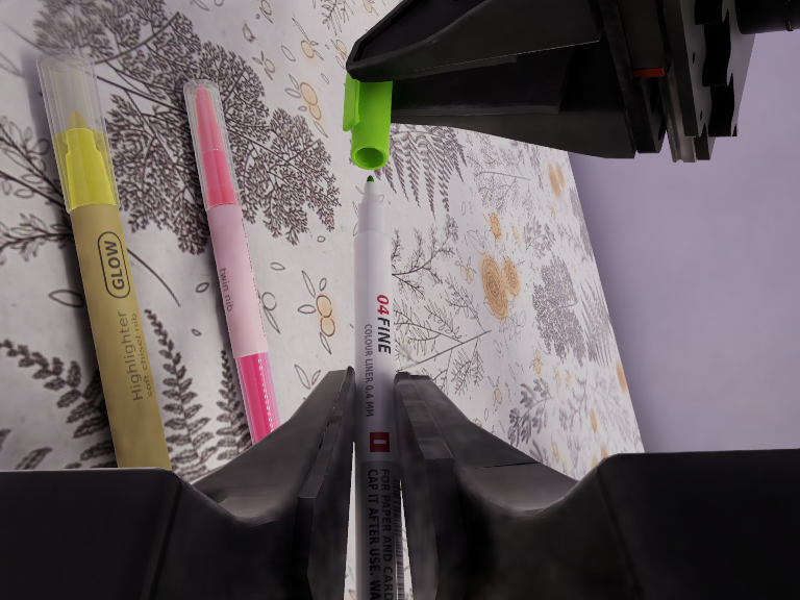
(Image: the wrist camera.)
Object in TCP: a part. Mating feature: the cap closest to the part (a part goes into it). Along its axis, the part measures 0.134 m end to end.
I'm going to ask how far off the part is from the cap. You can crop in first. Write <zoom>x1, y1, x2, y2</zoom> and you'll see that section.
<zoom>280, 110, 440, 270</zoom>
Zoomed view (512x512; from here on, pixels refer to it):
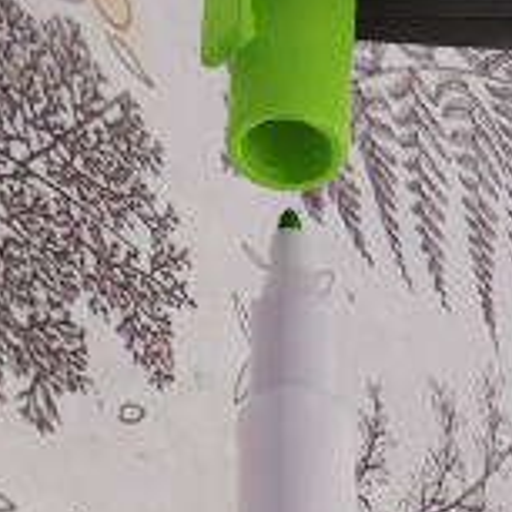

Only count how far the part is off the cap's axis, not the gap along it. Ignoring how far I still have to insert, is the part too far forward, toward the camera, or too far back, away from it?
It's too far back.

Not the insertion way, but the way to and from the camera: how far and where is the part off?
4 mm too far from the camera

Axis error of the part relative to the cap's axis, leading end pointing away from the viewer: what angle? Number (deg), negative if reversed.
1

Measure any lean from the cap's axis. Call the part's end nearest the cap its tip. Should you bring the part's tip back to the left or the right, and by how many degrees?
The right, 4°

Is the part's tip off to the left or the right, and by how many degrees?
The left, 4°

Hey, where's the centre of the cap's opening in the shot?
[286, 151]

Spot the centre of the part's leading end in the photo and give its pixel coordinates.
[289, 209]

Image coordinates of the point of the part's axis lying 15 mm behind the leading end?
[292, 340]

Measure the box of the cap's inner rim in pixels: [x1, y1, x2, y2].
[240, 119, 332, 182]

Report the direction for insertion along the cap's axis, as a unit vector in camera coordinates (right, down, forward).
[0.03, -0.88, 0.48]

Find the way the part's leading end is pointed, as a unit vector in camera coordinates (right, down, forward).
[-0.04, -0.87, 0.49]

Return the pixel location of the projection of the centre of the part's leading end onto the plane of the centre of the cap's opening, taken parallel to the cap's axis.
[290, 183]
